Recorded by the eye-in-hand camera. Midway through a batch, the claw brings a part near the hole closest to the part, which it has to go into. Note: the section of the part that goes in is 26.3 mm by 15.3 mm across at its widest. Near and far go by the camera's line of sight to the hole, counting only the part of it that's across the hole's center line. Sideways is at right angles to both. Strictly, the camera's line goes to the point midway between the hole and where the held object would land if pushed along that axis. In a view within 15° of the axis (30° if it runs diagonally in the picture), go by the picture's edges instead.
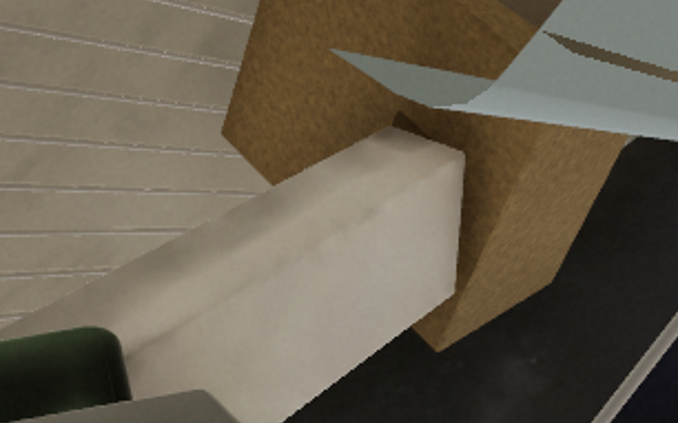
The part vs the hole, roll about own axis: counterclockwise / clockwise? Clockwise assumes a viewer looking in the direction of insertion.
counterclockwise
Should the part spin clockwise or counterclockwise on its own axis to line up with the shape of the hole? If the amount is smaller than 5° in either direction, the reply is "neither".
clockwise
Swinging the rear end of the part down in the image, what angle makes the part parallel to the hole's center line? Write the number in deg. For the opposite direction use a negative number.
-4
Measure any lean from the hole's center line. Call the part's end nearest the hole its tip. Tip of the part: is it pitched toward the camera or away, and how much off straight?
Away, 6°
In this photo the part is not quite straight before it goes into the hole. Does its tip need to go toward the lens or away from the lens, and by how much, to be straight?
Toward the lens, 6°
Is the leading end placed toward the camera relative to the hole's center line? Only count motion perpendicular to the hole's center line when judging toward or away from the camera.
yes
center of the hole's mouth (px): (407,199)
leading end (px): (423,209)
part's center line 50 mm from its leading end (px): (202,348)
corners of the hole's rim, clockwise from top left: (398,108), (467,171), (416,287), (352,225)
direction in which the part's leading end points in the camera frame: [0.52, -0.27, 0.81]
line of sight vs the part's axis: 43°
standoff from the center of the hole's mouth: 2.8 mm
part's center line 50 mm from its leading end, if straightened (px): (171,331)
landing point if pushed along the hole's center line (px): (435,203)
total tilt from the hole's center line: 7°
